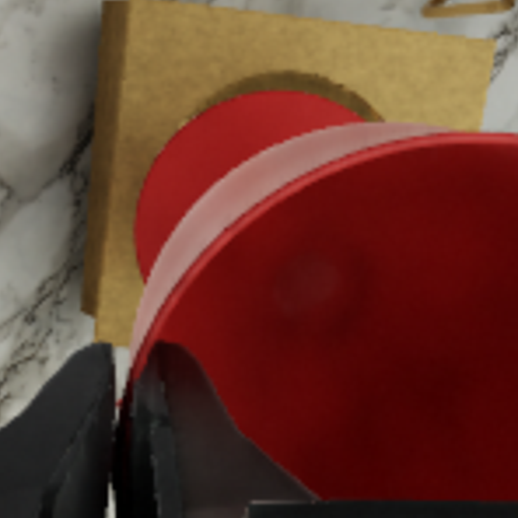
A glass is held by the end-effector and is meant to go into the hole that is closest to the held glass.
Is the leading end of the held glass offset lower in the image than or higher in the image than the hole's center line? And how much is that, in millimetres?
Lower, 0.6 mm

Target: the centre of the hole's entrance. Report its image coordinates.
[282, 199]

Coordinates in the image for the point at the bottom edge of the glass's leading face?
[271, 365]

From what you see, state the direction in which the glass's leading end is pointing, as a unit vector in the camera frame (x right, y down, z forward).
[-0.04, -0.23, 0.97]

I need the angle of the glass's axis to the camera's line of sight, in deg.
13.1°

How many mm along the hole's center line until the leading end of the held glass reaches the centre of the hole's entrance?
Can't tell exactly when looking along the axis: roughly 43 to 79 mm. A look from the side would help.

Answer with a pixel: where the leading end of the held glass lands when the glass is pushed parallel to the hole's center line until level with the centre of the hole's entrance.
[252, 201]

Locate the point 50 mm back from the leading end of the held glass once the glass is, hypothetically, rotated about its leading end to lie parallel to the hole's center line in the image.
[302, 271]
